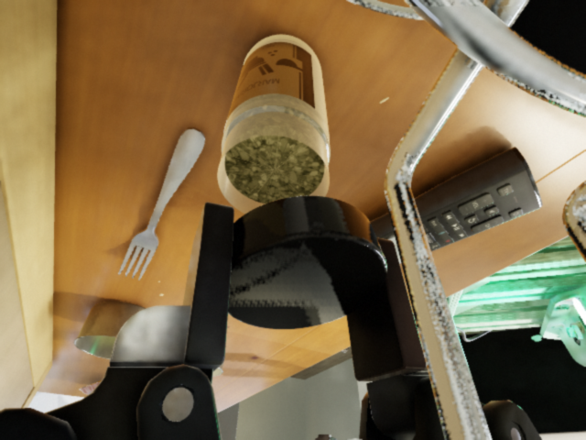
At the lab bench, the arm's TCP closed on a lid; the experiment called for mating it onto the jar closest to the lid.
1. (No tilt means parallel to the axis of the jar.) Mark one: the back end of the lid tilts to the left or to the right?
right

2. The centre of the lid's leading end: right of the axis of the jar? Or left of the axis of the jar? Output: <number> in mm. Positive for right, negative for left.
8.5

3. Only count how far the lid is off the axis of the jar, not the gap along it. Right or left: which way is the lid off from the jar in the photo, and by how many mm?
Right, 8.5 mm

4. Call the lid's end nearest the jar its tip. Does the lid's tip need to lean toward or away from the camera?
It needs to lean toward the camera.

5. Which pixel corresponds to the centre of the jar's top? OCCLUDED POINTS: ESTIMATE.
(274, 169)

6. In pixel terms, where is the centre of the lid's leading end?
(297, 253)

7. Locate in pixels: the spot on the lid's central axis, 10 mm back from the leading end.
(302, 282)

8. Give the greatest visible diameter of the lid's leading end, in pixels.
157

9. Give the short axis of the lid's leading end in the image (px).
97

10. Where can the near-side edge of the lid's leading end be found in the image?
(302, 195)

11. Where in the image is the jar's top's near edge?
(275, 125)

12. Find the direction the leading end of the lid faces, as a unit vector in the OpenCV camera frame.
[-0.14, -0.71, 0.69]

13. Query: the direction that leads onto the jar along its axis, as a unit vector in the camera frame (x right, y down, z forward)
[0.01, -0.74, 0.67]

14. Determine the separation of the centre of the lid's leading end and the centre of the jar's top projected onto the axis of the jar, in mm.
37.3

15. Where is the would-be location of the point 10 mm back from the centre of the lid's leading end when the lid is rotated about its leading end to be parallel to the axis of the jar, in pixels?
(297, 283)

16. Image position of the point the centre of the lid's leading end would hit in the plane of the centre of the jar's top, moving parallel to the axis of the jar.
(297, 171)
